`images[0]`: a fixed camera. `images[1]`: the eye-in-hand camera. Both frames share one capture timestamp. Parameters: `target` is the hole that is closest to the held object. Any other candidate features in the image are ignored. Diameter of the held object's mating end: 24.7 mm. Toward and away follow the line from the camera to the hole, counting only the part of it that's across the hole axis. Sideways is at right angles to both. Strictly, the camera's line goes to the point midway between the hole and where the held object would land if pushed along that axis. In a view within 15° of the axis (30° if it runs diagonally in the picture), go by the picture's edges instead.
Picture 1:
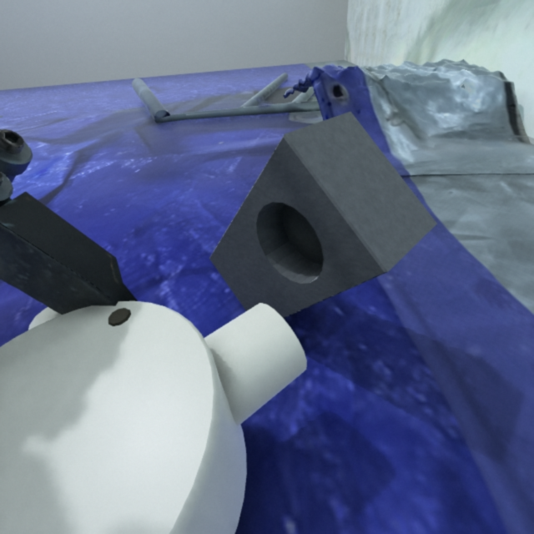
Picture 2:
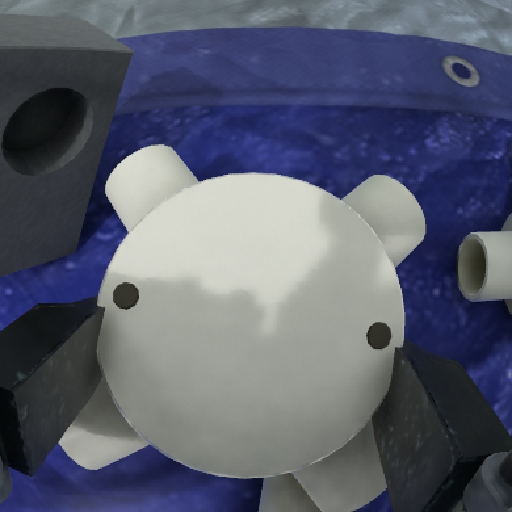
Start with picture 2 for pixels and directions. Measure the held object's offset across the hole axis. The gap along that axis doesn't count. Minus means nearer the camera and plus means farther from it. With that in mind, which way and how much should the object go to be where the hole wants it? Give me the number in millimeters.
-19.9 mm

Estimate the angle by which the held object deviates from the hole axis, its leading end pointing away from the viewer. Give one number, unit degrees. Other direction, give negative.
-4

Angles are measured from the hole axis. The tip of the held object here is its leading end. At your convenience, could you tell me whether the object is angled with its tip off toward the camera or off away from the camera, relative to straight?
Toward

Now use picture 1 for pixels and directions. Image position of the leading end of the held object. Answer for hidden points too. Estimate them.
(280, 336)

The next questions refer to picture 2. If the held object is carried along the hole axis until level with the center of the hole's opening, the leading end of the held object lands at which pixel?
(107, 140)

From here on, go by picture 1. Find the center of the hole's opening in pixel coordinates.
(286, 244)

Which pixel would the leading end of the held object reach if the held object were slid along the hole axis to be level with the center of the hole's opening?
(318, 303)

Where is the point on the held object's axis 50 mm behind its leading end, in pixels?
(122, 450)

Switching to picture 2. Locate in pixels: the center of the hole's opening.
(49, 134)

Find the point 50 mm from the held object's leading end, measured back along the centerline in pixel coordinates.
(238, 313)

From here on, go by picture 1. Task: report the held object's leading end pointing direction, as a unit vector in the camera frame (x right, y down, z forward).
[0.80, -0.47, 0.38]

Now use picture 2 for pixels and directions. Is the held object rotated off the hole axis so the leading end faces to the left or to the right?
Right

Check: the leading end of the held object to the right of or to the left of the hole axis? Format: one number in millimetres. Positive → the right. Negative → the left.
11.8

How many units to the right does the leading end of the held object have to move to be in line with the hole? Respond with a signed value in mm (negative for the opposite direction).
-11.8

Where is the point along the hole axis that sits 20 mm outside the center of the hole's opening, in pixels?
(83, 174)

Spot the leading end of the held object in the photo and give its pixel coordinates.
(140, 173)
